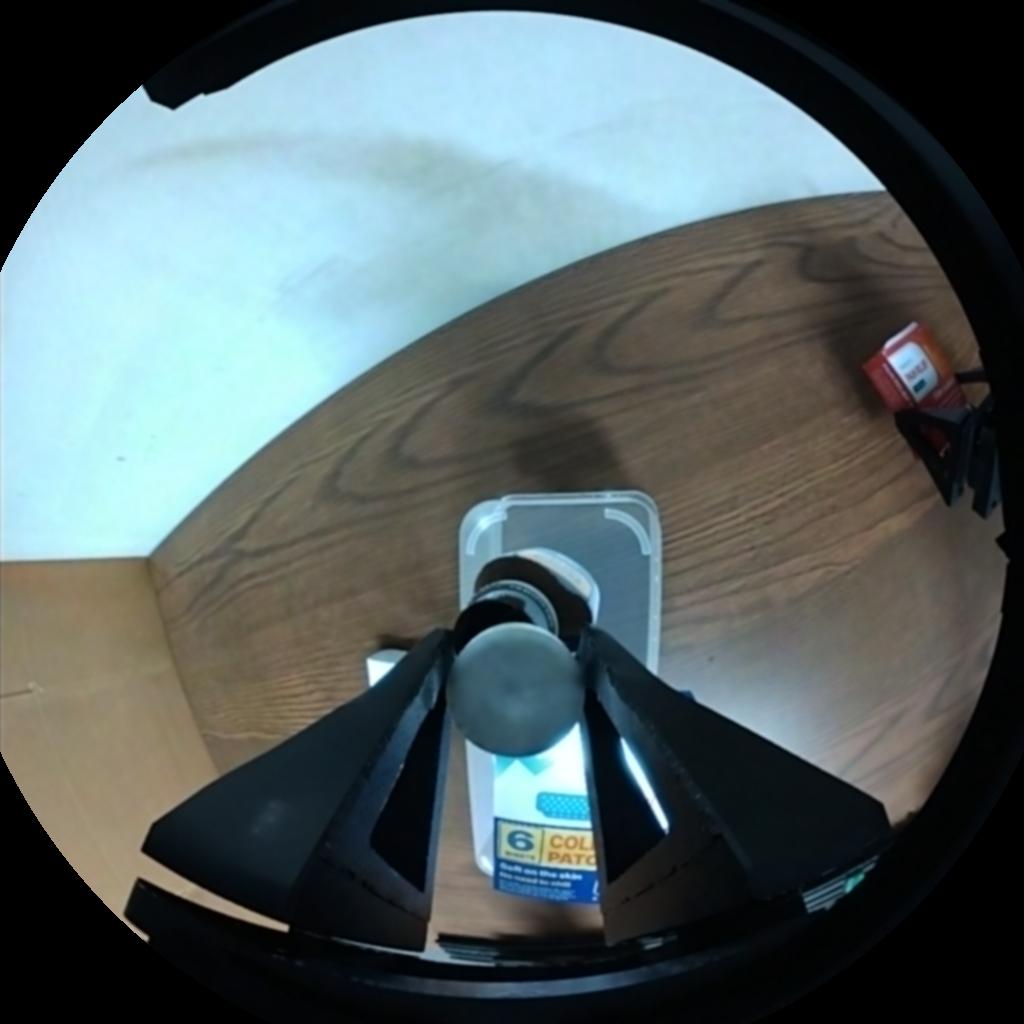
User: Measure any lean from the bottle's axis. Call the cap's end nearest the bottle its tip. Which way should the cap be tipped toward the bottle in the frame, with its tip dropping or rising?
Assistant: rising
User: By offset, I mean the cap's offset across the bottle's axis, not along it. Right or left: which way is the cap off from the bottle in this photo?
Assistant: It's off to the right.
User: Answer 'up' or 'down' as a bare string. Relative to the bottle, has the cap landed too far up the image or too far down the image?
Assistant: down
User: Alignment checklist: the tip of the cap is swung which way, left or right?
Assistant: left
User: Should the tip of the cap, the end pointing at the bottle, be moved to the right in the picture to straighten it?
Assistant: Yes
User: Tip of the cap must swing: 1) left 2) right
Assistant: 2
